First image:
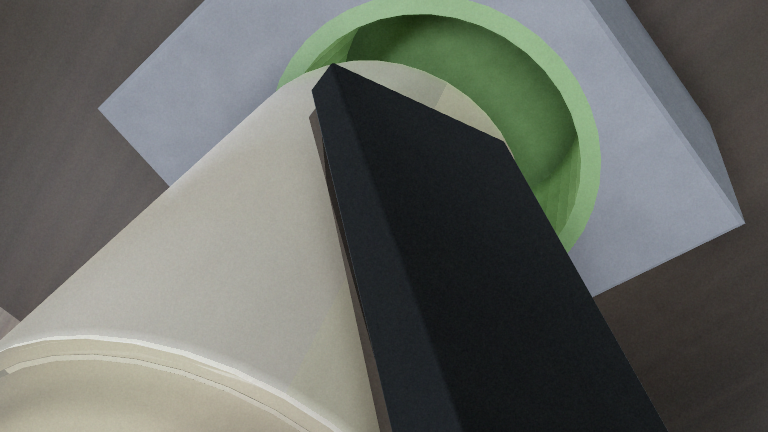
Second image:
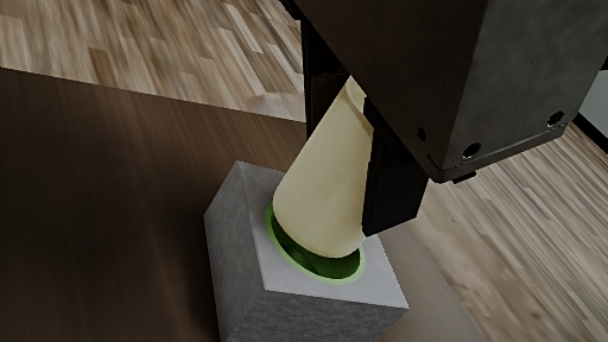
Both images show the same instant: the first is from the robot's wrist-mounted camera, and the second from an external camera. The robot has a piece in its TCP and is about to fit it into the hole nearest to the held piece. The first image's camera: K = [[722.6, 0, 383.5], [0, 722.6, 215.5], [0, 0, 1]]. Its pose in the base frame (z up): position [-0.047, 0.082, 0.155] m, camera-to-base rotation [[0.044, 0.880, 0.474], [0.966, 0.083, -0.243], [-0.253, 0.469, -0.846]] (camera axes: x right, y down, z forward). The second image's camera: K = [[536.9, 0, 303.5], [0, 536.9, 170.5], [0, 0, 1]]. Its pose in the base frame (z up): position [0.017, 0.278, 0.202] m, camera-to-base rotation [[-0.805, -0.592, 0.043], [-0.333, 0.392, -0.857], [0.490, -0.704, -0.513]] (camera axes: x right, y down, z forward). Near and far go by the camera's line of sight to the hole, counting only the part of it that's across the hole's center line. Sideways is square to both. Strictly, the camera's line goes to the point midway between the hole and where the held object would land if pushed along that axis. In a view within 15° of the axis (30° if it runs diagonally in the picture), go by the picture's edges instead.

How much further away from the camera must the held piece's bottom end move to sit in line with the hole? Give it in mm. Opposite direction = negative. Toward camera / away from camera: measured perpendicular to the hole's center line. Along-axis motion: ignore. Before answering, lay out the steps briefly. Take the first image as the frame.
The first image: leading end at [381, 195], hole at [425, 166]
The second image: leading end at [314, 220], hole at [316, 236]
Let g be the gap along the axis, d the offset away from the first image's camera, and s the offset to the right in the first image
s ≈ -4.3 mm
In the first image it looks 8.0 mm out along the axis: 0.46 g + 0.89 d + 0.03 s = 8.0
In the second image it looks 5.7 mm out along the axis: 0.81 g + 0.23 d - 0.53 s = 5.7
Solving: g = 1.9 mm, d = 8.1 mm
Answer: -8.1

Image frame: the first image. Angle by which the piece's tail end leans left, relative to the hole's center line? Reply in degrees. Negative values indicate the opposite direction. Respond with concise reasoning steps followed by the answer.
Leading end at [381, 195]
50 mm back along its center line: [275, 390]
If it were straight, that would be at [271, 385]
The difference has a component of 5.7 px right
At about 8.55 px/mm, that's 5.7 / 8.55 = 0.7 mm
Its tail end leans asin(0.7 / 50) = 1° that way, so its leading end points left
Answer: -1

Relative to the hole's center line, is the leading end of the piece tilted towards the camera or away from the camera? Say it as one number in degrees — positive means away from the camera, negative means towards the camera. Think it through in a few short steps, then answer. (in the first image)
If it were straight, the piece would be seen about 31° from end-on
It's seen about 31° from end-on
Its tail end leans 31 - 31 = 0°
Answer: 0

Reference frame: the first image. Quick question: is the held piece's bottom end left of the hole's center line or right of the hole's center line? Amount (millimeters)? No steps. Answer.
left, 4.3 mm
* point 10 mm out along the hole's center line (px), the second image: [327, 223]
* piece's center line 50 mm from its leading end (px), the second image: [367, 149]
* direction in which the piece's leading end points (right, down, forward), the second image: [-0.48, 0.71, 0.52]
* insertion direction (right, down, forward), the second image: [-0.49, 0.70, 0.51]
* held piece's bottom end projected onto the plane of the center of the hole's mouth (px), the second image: [313, 223]
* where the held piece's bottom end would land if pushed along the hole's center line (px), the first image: [383, 190]
